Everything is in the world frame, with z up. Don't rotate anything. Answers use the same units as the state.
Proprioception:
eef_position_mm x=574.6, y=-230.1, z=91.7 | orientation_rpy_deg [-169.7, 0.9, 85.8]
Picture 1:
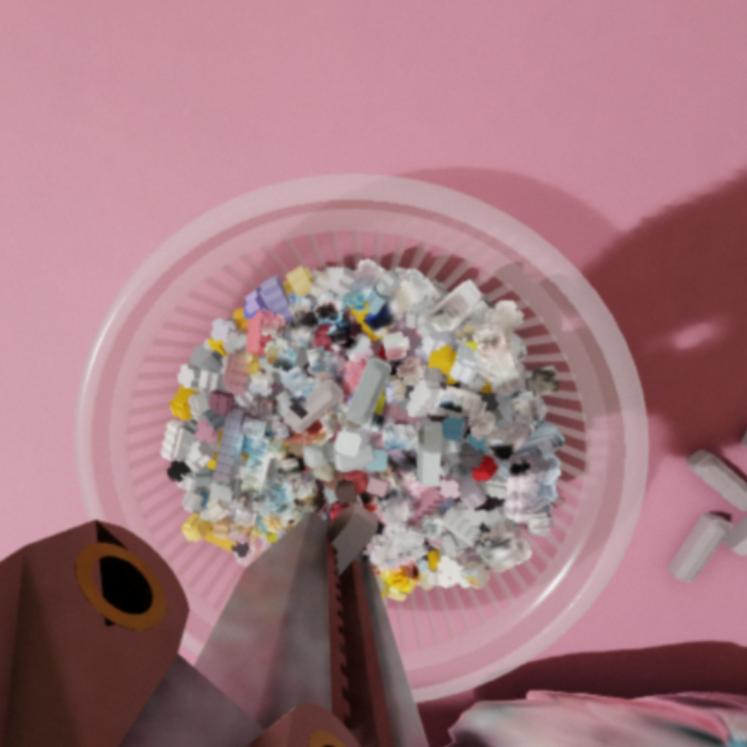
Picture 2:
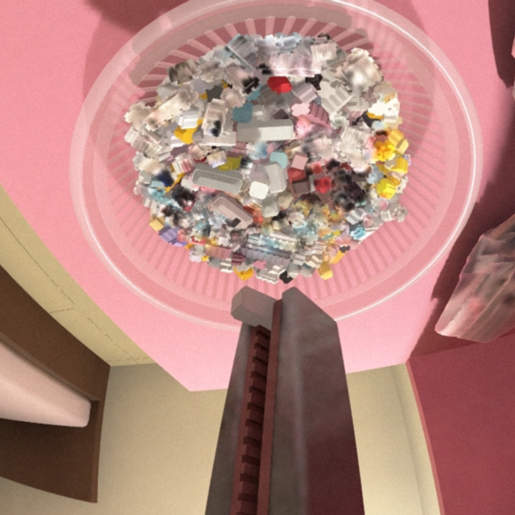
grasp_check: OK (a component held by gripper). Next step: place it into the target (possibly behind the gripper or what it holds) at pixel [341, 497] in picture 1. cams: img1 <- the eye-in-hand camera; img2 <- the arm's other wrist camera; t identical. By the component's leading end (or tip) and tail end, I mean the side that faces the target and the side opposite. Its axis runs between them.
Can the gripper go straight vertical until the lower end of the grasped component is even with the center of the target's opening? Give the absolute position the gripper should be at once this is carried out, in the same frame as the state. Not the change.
x=574.6, y=-230.1, z=54.3
